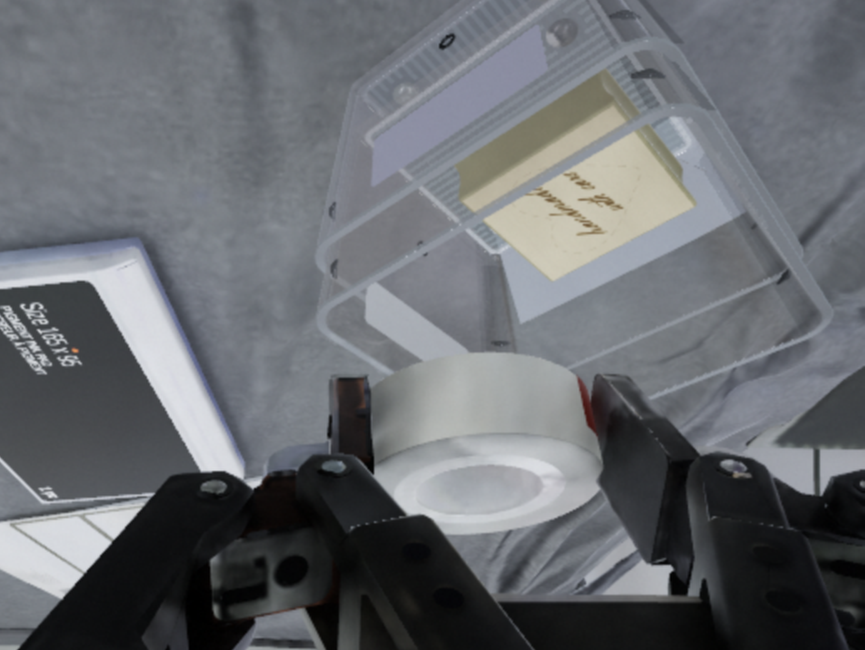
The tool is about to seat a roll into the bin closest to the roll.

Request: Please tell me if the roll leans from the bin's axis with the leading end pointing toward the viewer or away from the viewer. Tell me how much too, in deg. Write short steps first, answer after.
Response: If it were straight, the roll would be seen about 60° from end-on
It's seen about 62° from end-on
Its tail end leans 62 - 60 = 2° away from the viewer, so its leading end points toward the viewer
Final answer: 2° toward

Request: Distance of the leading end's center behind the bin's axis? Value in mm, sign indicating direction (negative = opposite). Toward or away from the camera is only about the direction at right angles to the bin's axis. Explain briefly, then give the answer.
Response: Leading end at (469, 414), bin at (575, 322)
Gap along the axis ≈ 27.8 mm
Pushed straight in, it lands at (455, 318)
Its miss has a component of 27.0 px toward the viewer
Scale that way ≈ 2.33 px/mm
Offset = 27.0 / 2.33 = 11.6 mm
Final answer: -11.6

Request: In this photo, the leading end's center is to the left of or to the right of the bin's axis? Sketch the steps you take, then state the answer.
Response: Leading end at (469, 414), bin at (575, 322)
Gap along the axis ≈ 27.8 mm
Pushed straight in, it lands at (455, 318)
Its miss has a component of 117.4 px to the left
Scale that way ≈ 4.06 px/mm
Offset = 117.4 / 4.06 = 28.9 mm
Final answer: Left

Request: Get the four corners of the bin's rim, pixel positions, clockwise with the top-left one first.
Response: (311, 319), (683, 101), (831, 325), (514, 449)

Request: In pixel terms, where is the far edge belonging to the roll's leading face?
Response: (485, 461)

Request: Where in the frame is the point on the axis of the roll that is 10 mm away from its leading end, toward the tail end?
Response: (474, 453)

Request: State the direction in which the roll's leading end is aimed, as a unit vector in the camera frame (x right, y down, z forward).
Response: [-0.01, -0.83, 0.55]

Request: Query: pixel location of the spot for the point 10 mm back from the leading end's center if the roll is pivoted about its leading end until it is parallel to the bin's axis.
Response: (474, 452)

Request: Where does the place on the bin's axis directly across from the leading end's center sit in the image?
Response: (599, 417)
